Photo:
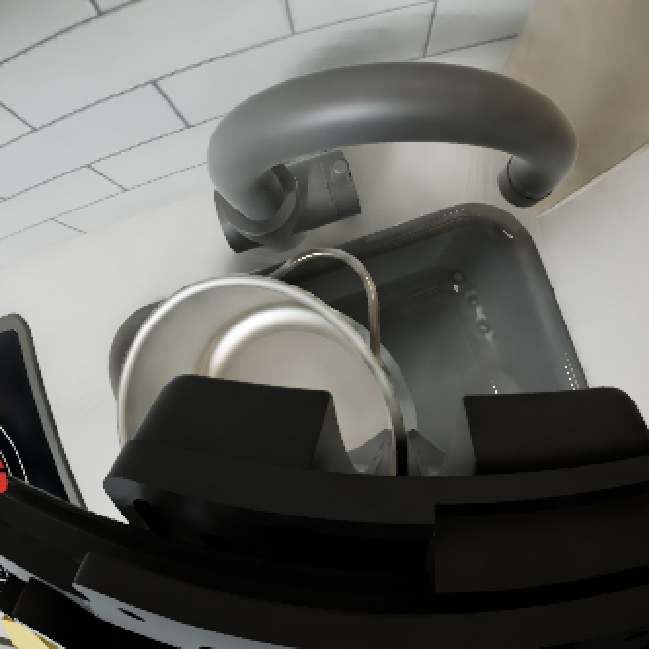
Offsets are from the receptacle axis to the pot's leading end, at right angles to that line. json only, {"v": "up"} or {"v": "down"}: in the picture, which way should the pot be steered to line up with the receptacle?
{"v": "down"}
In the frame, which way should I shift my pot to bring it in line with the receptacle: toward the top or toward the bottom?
bottom
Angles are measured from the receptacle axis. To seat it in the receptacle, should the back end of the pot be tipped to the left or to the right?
right
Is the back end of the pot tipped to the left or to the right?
left
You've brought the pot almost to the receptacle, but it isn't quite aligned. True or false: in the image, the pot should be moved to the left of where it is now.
False
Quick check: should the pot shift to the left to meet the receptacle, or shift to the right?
It should shift to the right.
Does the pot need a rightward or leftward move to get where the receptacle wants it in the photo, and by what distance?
Rightward, 24.1 mm
